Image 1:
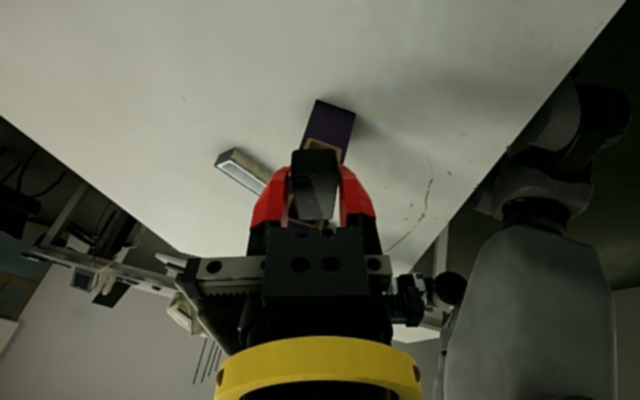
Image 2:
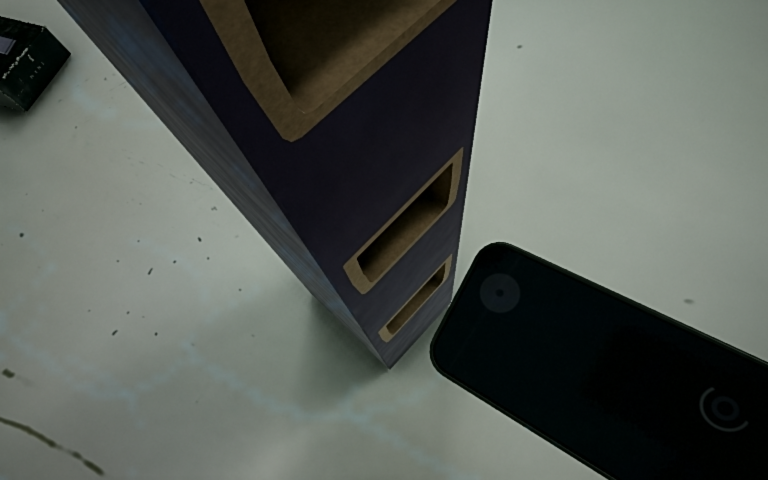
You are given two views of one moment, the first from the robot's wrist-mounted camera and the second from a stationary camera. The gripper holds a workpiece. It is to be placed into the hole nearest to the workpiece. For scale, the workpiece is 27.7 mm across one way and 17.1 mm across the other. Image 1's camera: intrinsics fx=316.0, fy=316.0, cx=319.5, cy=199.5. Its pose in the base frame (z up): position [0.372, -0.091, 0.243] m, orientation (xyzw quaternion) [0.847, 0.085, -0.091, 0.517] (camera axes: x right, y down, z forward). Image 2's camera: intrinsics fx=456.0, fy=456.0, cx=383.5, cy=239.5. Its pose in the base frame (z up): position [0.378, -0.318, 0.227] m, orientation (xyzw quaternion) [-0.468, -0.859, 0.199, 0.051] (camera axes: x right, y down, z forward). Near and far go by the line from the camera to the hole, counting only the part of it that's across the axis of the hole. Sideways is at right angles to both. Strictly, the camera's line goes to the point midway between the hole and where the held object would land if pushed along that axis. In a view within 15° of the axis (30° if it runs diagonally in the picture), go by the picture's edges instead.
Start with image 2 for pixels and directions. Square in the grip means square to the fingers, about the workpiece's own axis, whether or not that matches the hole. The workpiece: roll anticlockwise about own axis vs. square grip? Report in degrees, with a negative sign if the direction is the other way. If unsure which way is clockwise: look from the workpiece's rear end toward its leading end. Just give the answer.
1

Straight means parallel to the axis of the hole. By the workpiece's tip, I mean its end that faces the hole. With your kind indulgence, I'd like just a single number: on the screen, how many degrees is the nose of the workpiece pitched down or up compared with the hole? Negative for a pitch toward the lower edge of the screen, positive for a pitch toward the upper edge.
-12°

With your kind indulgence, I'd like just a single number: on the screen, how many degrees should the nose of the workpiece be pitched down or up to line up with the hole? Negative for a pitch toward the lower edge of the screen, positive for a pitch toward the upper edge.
+12°

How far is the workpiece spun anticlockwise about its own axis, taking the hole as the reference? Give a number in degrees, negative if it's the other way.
17

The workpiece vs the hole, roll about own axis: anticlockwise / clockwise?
anticlockwise

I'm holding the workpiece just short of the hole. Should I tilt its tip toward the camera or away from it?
Toward the camera.

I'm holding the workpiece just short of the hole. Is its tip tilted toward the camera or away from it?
Away from the camera.

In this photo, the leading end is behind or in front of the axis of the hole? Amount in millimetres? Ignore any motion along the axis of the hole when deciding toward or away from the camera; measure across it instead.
8 mm in front

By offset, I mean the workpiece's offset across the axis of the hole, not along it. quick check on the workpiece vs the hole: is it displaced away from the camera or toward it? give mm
toward the camera, 8 mm

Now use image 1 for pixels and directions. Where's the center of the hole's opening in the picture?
(304, 211)

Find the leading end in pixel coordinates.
(315, 210)

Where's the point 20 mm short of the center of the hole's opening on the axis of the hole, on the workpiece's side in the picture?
(308, 202)

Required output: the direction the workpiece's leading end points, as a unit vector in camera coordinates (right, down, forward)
[-0.01, 0.34, 0.94]

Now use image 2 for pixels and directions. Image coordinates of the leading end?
(461, 300)

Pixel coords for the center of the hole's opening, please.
(408, 227)

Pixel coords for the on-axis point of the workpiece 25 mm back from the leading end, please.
(581, 365)

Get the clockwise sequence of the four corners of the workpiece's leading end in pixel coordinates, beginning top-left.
(483, 239), (494, 254), (443, 352), (422, 354)

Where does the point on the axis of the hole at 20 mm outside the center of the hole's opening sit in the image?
(474, 281)

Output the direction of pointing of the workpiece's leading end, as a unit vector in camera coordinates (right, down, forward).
[-0.81, -0.42, 0.40]

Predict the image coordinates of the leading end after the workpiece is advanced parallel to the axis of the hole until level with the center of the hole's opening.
(386, 237)

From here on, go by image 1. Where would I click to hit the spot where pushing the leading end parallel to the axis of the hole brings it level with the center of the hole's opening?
(310, 219)
